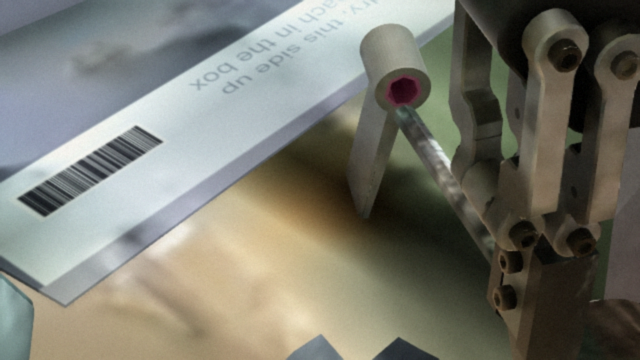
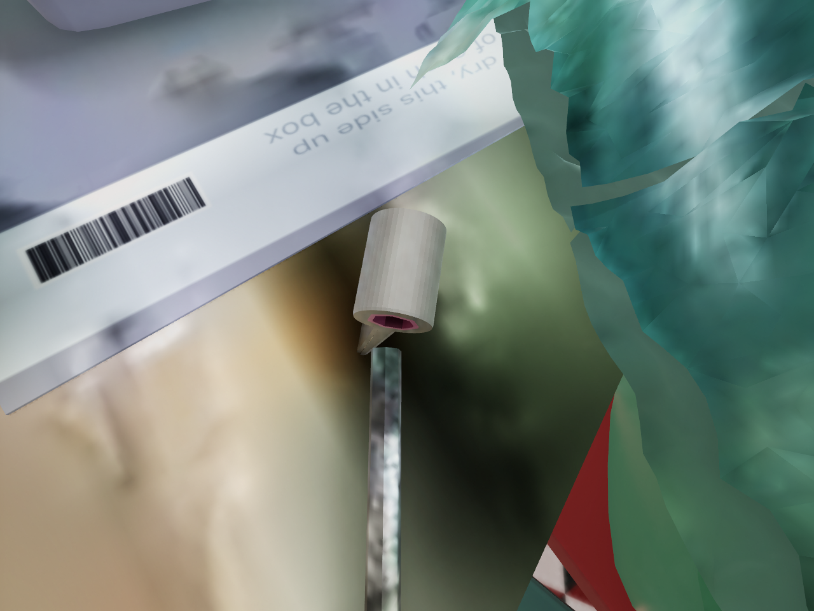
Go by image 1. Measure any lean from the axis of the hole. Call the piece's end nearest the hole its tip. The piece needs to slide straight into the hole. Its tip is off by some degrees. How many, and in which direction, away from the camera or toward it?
3.0 degrees, toward the camera.

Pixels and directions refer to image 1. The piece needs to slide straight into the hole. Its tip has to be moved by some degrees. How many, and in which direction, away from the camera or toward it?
3.0 degrees, away from the camera.

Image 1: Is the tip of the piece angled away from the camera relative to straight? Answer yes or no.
no

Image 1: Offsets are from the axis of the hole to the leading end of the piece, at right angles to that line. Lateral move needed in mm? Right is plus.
1.9 mm

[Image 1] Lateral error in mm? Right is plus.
-1.9 mm

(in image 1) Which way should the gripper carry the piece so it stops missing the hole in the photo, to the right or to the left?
It should carry it to the right.

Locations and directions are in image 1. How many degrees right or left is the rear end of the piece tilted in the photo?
7.8° right.

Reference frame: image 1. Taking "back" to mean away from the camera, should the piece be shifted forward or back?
forward
